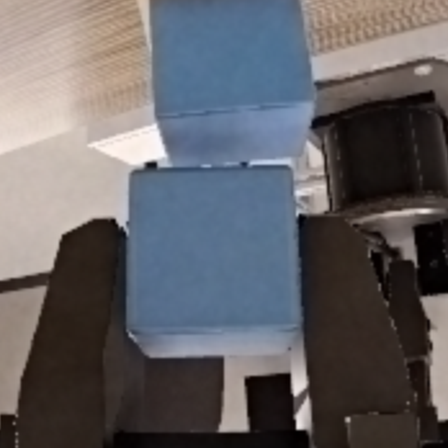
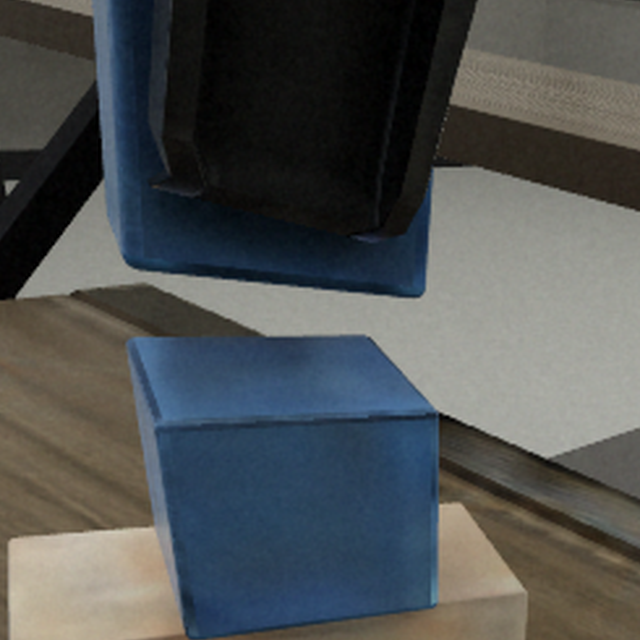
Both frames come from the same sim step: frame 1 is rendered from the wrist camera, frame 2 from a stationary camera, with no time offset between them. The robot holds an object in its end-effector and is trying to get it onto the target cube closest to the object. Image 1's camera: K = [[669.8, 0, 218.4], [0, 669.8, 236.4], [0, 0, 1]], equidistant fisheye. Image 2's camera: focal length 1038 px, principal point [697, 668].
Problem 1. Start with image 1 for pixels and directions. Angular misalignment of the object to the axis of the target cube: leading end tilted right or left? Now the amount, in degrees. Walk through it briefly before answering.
Leading end at [211, 195]
20 mm back along its center line: [213, 297]
If it were straight, that would be at [220, 298]
The difference has a component of 6.0 px left
At about 5.39 px/mm, that's 6.0 / 5.39 = 1.1 mm
Its back end leans asin(1.1 / 20) = 3° that way, so its leading end points right
Final answer: 3 deg right
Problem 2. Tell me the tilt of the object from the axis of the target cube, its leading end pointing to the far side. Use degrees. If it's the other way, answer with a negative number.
5
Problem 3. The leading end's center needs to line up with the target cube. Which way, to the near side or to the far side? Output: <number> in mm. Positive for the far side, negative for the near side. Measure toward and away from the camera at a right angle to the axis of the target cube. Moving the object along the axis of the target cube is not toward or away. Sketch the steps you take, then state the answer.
Image 1: leading end at [211, 195], target cube at [236, 139]
Image 2: leading end at [263, 261], target cube at [278, 371]
Let g be the gap along the axis, d the offset away from image 1's camera, and s the offset to the right in image 1
s ≈ -5.7 mm
In image 1 it looks 10.3 mm out along the axis: 0.94 g + 0.35 d + 0.01 s = 10.3
In image 2 it looks -0.7 mm across the axis (right is positive): -0.99 d + 0.16 s = -0.7
Solving: g = 11.1 mm, d = -0.2 mm
Final answer: 0.2
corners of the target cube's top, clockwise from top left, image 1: [151, 117], [318, 103], [304, 158], [169, 170]
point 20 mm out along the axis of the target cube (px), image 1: [245, 238]
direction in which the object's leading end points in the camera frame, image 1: [-0.02, -0.95, 0.30]
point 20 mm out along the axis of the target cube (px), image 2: [263, 190]
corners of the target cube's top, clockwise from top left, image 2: [123, 334], [373, 332], [442, 411], [151, 424]
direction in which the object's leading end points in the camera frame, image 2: [-0.19, 0.87, 0.45]
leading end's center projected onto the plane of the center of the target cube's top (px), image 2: [271, 356]
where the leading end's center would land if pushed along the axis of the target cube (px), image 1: [207, 141]
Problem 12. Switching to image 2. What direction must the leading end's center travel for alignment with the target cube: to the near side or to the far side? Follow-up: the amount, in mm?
5.7 mm to the near side
